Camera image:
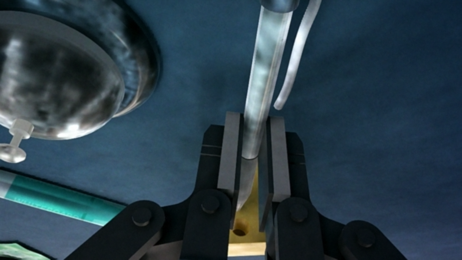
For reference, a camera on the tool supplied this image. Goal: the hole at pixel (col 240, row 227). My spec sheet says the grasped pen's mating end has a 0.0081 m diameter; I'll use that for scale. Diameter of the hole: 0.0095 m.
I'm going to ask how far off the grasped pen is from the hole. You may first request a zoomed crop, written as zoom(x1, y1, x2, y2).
zoom(190, 160, 290, 260)
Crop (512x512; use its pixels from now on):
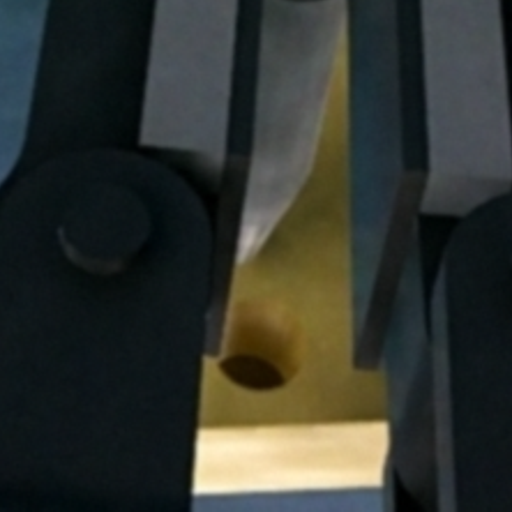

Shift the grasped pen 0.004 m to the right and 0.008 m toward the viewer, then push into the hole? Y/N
Yes. It's already straight, so go ahead.
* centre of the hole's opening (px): (259, 344)
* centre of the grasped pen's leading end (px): (240, 250)
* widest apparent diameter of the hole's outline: 96 px
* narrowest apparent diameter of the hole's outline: 91 px
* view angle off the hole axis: 21°
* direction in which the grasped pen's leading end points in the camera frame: [-0.07, 0.59, 0.80]
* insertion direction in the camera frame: [-0.07, 0.56, 0.82]
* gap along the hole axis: 0.002 m
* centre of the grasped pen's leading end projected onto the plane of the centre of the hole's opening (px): (238, 260)
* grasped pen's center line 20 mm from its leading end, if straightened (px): (259, 164)
